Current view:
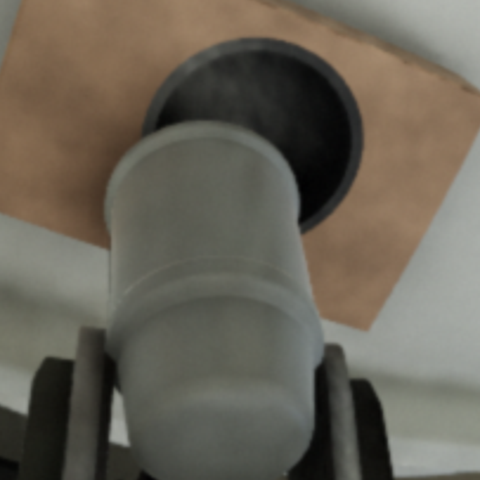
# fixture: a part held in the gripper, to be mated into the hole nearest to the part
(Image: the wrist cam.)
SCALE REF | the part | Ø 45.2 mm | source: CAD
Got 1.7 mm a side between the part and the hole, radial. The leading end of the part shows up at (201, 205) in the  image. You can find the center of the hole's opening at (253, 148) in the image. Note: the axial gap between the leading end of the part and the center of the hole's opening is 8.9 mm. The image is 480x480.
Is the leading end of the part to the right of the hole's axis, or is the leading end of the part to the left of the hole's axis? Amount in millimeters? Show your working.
Leading end at (201, 205), hole at (253, 148)
Gap along the axis ≈ 8.9 mm
Pushed straight in, it lands at (200, 190)
Its miss has a component of 60.2 px left
Scale that way ≈ 4.11 px/mm
Offset = 60.2 / 4.11 = 14.6 mm
Final answer: left, 14.6 mm

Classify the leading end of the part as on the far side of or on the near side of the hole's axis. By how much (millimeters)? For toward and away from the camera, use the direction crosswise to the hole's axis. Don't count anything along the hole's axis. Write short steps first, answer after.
Leading end at (201, 205), hole at (253, 148)
Gap along the axis ≈ 8.9 mm
Pushed straight in, it lands at (200, 190)
Its miss has a component of 30.9 px to the far side
Scale that way ≈ 3.79 px/mm
Offset = 30.9 / 3.79 = 8.2 mm
Final answer: far side, 8.2 mm

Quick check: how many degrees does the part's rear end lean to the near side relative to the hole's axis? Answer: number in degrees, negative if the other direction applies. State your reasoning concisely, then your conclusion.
Leading end at (201, 205)
50 mm back along its center line: (215, 356)
If it were straight, that would be at (212, 331)
The difference has a component of 26.0 px to the far side
At about 4.54 px/mm, that's 26.0 / 4.54 = 5.7 mm
Its rear end leans asin(5.7 / 50) = 7° that way, so its leading end points to the near side
Final answer: -7

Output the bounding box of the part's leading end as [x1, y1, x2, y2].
[105, 119, 297, 280]

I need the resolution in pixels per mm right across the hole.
4.1

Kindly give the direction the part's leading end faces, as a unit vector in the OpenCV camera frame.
[0.03, -0.47, 0.88]

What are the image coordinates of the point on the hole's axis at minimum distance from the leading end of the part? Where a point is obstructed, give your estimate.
(258, 162)

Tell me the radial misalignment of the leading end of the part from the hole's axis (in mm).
16.7 mm
